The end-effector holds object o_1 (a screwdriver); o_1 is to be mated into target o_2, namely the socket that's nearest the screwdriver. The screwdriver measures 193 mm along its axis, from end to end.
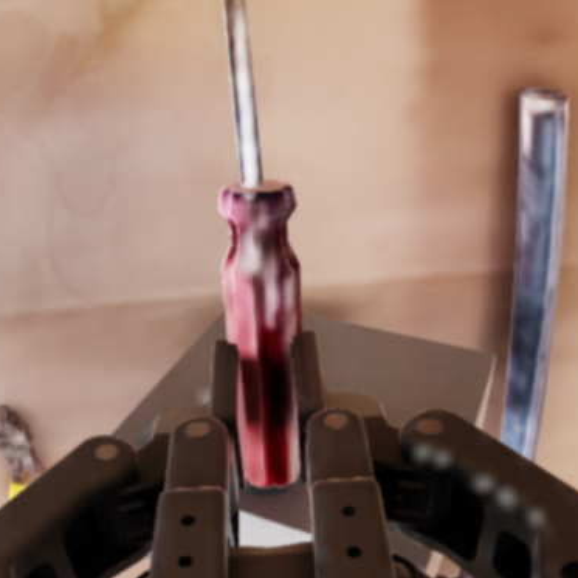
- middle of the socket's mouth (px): (265,468)
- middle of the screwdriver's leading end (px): (272,474)
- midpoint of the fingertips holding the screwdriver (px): (267,366)
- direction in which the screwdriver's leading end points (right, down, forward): [0.07, 0.92, 0.39]
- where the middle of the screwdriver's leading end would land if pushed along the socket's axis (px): (272,480)
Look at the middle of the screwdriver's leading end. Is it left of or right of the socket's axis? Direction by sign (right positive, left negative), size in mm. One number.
2
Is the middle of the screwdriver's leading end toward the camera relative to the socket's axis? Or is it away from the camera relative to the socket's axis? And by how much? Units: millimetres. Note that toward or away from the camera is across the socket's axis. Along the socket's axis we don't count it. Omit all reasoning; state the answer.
toward, 5 mm
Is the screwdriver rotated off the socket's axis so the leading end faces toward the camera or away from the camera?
toward
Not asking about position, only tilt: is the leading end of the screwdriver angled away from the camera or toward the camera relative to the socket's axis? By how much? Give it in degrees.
toward, 11°
